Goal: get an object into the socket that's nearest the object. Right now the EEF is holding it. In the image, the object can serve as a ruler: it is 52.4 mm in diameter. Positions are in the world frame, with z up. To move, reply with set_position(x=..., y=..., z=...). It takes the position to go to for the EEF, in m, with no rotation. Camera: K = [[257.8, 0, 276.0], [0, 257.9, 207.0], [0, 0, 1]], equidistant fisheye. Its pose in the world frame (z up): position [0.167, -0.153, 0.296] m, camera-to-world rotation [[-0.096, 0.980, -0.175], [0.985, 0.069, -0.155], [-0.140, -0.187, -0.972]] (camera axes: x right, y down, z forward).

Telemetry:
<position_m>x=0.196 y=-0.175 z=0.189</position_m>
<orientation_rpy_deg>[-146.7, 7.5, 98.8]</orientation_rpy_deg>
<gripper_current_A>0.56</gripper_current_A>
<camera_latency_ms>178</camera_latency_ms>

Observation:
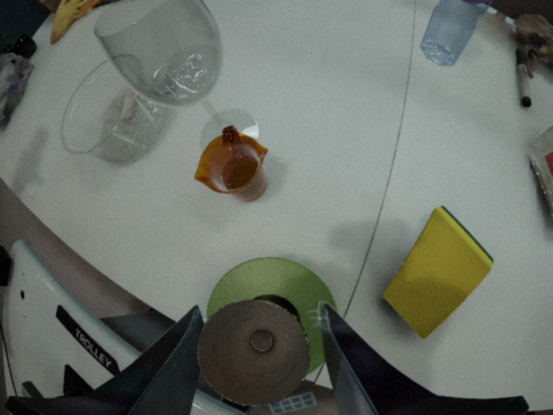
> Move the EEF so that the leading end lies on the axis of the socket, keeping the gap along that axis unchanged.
set_position(x=0.192, y=-0.176, z=0.189)

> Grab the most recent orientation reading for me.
[-146.7, 7.5, 98.8]
